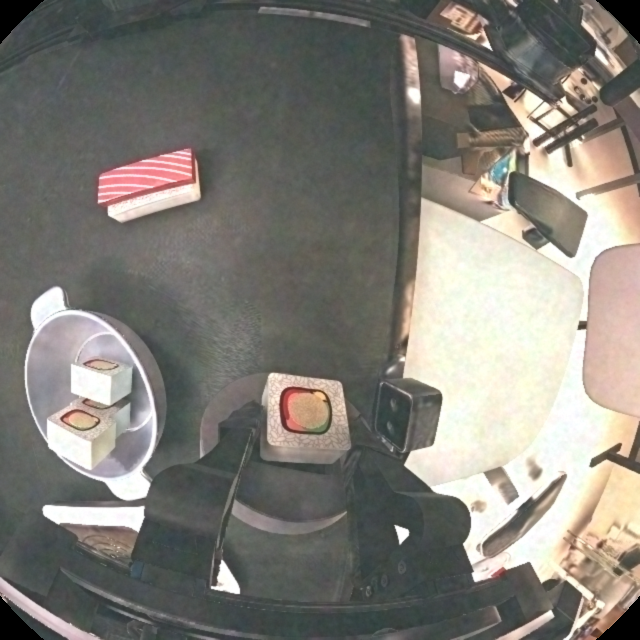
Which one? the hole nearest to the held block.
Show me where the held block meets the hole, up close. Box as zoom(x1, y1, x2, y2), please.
zoom(220, 380, 390, 550)
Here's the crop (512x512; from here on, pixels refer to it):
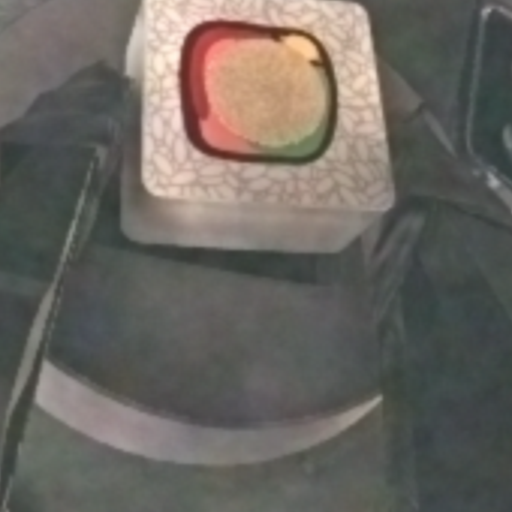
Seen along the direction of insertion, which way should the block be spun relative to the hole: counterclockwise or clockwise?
It should be spun clockwise.
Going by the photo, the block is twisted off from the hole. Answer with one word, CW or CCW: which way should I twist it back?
CW
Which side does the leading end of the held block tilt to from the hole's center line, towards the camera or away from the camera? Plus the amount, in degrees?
11° away
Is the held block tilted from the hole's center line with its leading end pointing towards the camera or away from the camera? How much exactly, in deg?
11° away
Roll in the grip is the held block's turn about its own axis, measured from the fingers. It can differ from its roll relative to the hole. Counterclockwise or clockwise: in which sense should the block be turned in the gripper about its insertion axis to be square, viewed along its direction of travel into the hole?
Clockwise
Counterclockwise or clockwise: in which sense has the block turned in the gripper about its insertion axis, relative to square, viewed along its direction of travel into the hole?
Counterclockwise
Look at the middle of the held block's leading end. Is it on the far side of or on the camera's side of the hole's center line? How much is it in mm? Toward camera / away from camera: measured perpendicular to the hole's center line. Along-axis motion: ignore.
0.2 mm to the far side
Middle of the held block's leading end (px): (232, 147)
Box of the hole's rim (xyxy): [83, 52, 340, 288]
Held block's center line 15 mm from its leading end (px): (255, 109)
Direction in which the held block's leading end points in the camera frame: [-0.30, 0.70, 0.65]
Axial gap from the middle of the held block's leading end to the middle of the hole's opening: 5.6 mm
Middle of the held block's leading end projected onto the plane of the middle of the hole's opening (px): (224, 165)
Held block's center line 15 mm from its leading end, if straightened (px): (256, 94)
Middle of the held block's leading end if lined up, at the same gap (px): (230, 148)
